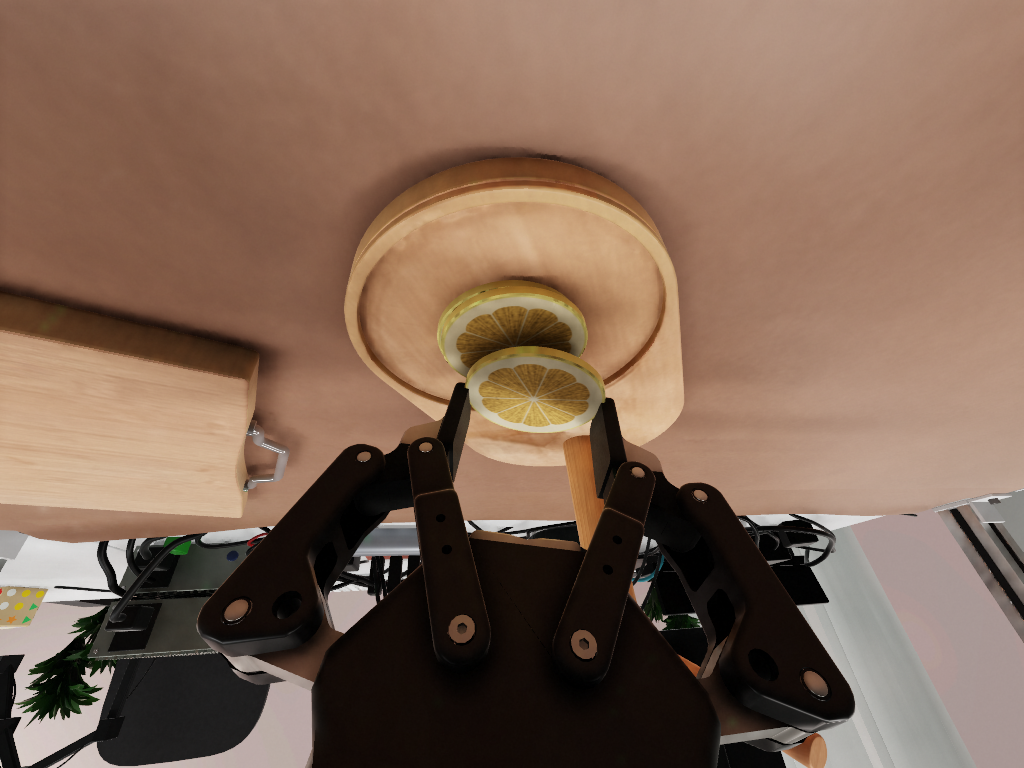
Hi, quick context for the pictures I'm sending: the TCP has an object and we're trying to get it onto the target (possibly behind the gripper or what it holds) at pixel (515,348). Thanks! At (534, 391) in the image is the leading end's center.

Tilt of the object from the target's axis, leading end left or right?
Right

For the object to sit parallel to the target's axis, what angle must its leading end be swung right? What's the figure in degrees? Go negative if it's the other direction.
-10

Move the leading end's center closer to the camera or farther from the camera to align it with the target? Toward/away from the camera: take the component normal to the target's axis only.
Closer

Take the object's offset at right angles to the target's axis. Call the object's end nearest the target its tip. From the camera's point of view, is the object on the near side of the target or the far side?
The far side.

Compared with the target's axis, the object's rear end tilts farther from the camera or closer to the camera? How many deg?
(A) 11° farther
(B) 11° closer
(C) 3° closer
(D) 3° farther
C
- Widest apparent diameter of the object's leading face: 139 px
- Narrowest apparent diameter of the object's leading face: 80 px
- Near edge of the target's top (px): (507, 294)
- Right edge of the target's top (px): (588, 340)
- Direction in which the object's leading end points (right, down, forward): [0.10, -0.81, 0.58]
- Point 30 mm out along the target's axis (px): (520, 414)
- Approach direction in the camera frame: [-0.07, -0.83, 0.55]
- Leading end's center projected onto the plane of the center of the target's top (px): (532, 371)
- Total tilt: 10°
